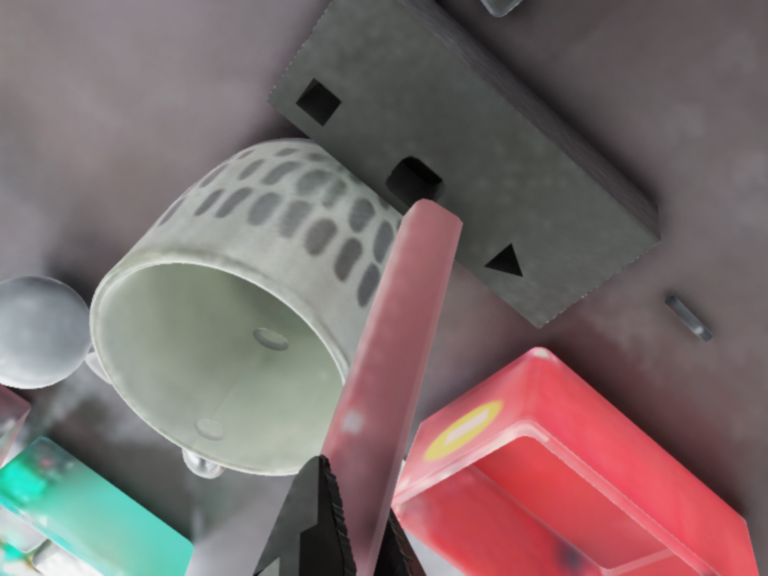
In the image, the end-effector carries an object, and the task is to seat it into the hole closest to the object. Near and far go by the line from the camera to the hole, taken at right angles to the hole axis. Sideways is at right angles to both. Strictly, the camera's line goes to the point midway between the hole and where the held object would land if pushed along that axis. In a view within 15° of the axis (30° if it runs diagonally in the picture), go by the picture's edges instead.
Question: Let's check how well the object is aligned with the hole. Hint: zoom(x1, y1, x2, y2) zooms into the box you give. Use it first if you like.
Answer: zoom(290, 60, 610, 380)
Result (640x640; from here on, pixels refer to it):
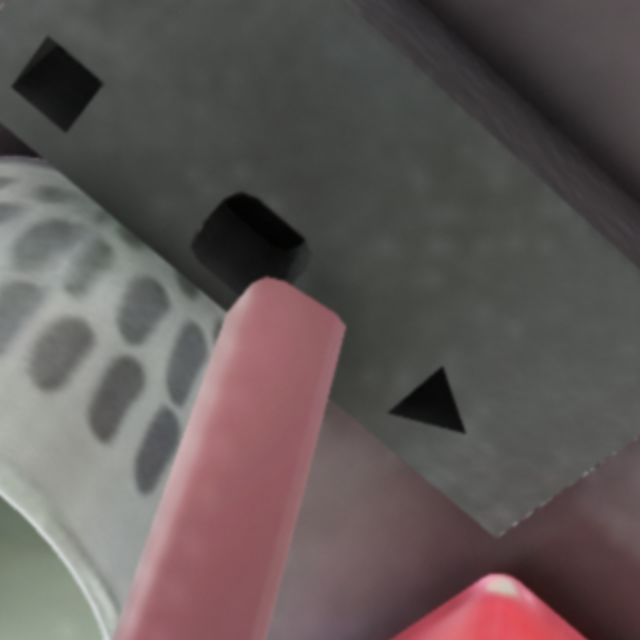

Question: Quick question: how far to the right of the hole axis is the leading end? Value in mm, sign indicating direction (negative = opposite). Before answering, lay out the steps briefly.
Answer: Leading end at (284, 326), hole at (250, 250)
Gap along the axis ≈ 29.7 mm
Pushed straight in, it lands at (322, 242)
Its miss has a component of 60.8 px to the right
Scale that way ≈ 5.79 px/mm
Offset = 60.8 / 5.79 = 10.5 mm
So: 10.5

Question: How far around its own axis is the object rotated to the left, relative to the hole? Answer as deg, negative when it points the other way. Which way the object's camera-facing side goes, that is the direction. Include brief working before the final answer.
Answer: Across its leading end, its midline runs from (239, 298) to (328, 354)
Matched to the hole, that would run from (241, 296) to (325, 356)
So it's rolled about 5° to the left
So: 5

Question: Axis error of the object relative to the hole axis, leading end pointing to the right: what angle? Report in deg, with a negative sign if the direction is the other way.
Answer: -5

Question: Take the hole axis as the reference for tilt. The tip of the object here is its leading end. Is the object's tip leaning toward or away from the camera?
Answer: It's leaning toward the camera.

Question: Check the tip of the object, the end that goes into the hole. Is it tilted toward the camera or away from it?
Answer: Toward the camera

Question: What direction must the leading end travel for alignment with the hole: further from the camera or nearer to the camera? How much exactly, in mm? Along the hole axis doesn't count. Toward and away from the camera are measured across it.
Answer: further, 7.5 mm

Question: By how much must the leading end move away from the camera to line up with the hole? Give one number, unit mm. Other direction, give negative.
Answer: 7.5

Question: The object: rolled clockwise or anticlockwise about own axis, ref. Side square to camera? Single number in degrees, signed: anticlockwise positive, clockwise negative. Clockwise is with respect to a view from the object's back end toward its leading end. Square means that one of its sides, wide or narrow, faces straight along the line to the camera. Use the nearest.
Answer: -20

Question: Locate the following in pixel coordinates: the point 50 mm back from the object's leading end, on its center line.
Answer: (209, 573)

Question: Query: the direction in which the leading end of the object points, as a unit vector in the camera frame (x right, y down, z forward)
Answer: [0.24, -0.70, 0.67]

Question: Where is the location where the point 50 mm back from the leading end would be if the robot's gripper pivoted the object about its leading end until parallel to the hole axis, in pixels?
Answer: (196, 521)

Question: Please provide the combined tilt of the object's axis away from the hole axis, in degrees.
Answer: 10°
